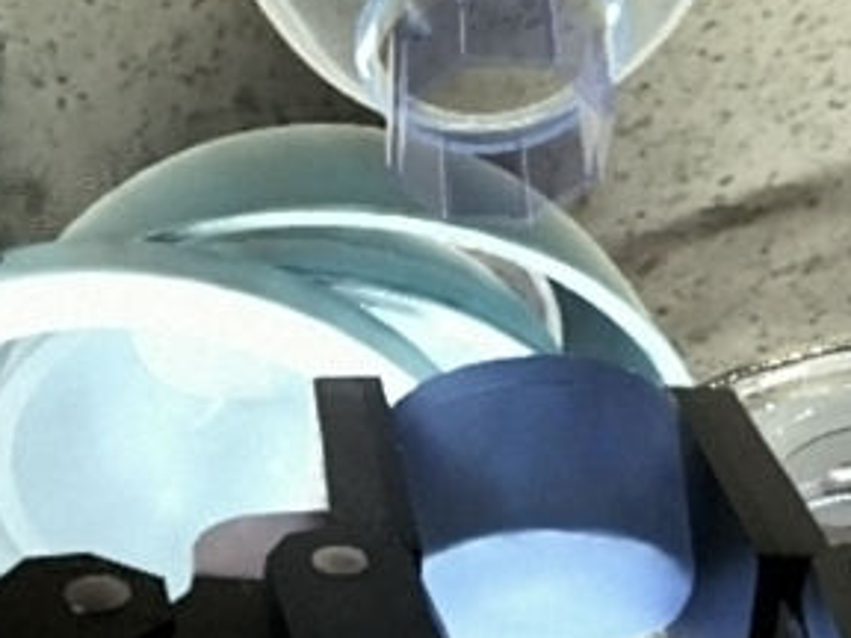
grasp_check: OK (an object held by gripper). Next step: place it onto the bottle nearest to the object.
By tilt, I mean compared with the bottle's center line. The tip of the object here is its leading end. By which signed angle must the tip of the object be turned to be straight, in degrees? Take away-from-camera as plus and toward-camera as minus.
+8.6°

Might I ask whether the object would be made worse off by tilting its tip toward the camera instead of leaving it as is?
Yes

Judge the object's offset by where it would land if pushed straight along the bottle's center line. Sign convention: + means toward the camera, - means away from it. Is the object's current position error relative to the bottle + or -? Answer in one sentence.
The error is -.

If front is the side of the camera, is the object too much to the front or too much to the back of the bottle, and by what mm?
Too much to the back, 13 mm.

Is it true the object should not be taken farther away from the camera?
Yes
